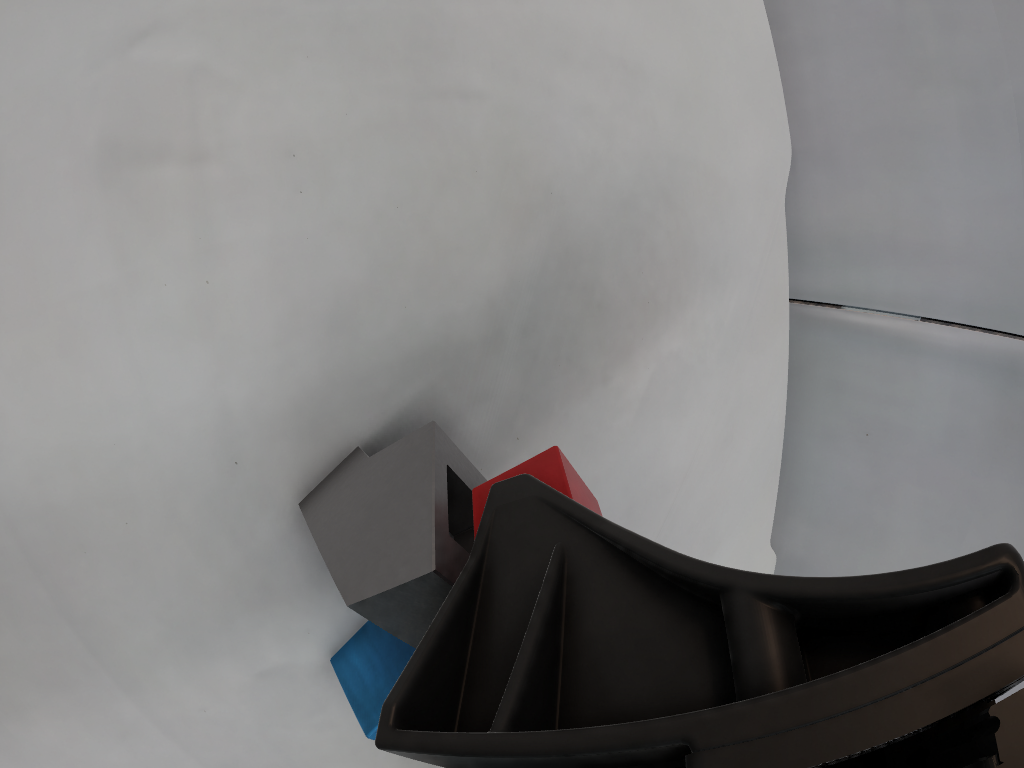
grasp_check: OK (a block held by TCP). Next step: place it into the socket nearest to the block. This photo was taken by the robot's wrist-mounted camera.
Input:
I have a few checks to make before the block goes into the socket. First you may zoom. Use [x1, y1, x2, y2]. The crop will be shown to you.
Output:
[320, 380, 640, 700]
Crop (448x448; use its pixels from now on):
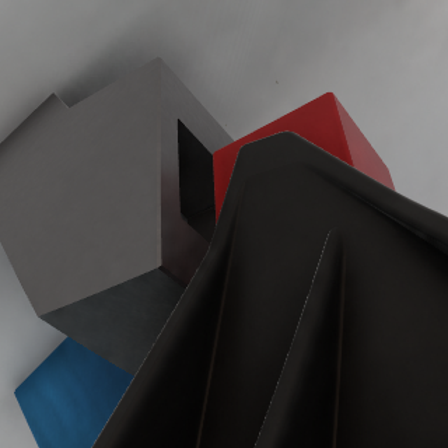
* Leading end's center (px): (251, 236)
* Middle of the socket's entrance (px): (217, 202)
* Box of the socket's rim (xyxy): [177, 117, 259, 286]
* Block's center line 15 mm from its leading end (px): (312, 207)
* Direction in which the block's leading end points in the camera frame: [-0.85, 0.50, 0.19]
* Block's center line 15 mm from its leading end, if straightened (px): (313, 207)
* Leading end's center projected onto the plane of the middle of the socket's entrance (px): (234, 244)

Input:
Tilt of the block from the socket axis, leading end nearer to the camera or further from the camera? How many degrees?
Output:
1° further

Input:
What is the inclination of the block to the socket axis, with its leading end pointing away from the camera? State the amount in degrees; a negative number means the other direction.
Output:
1

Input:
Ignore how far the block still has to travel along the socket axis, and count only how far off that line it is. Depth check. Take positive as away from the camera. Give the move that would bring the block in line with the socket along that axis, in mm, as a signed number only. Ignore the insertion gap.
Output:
+2.0

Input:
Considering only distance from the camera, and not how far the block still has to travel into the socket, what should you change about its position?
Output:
Move it farther from the camera

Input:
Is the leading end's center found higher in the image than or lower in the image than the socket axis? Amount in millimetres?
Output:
9.9 mm lower

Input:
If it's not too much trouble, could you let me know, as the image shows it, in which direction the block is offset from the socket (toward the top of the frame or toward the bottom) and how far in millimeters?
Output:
Toward the bottom of the frame, 9.9 mm

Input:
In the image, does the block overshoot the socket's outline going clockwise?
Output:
Yes.

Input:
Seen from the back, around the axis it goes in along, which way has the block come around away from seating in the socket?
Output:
Clockwise
